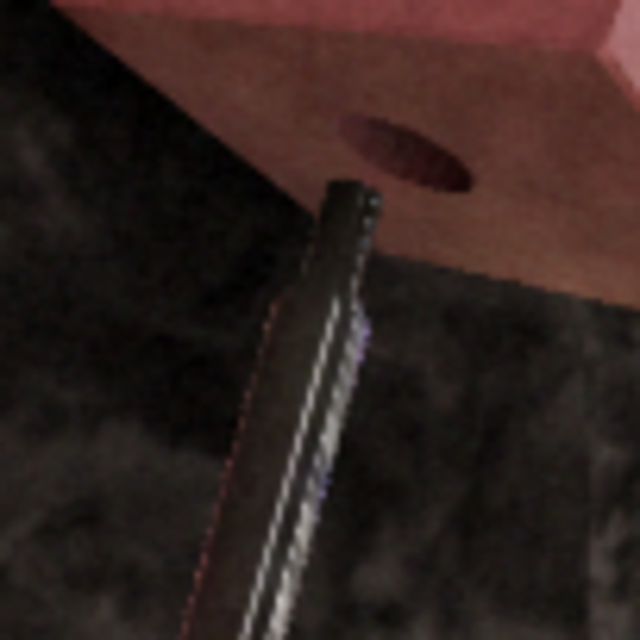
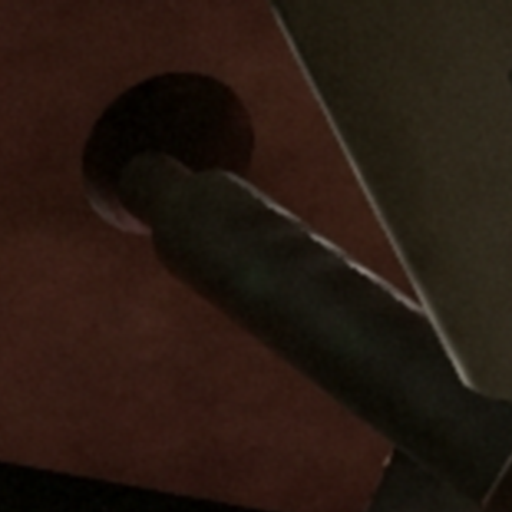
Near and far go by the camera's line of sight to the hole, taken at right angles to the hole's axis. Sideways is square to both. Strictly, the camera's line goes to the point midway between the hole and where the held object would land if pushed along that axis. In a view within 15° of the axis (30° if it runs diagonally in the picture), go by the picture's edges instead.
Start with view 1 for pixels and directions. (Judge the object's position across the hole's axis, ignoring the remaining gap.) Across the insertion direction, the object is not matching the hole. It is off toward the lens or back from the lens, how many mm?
Toward the lens, 2.3 mm.
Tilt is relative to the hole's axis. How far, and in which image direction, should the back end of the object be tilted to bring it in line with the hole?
7° to the left
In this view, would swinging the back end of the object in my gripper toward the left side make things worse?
No
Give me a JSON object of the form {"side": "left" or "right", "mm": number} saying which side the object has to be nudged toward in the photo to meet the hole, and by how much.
{"side": "right", "mm": 3.0}
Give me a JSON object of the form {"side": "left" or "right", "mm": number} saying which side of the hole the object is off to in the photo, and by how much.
{"side": "left", "mm": 3.0}
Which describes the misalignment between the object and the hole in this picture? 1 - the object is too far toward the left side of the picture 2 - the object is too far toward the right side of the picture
1
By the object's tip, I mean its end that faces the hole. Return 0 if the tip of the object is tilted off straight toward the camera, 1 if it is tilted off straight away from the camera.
1
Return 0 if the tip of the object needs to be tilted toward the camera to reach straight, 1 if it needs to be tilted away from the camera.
0
